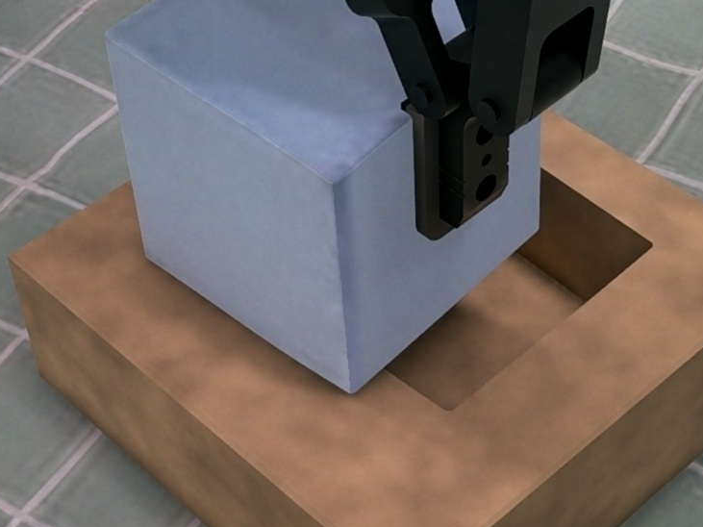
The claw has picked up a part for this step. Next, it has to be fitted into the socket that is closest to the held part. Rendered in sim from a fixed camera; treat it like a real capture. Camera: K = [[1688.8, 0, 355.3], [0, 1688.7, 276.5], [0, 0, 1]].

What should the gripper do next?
Turn the part 3° clockwise, as seen from its tail end. Move the part 24 mm to the right. Then push it straight in.
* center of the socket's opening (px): (446, 245)
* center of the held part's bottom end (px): (347, 241)
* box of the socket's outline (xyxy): [226, 104, 667, 416]
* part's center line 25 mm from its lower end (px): (340, 167)
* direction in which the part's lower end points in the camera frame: [0.06, 0.68, 0.73]
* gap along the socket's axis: 1 mm
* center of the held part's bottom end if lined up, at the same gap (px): (446, 242)
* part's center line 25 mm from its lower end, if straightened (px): (342, 165)
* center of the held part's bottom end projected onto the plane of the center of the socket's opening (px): (347, 244)
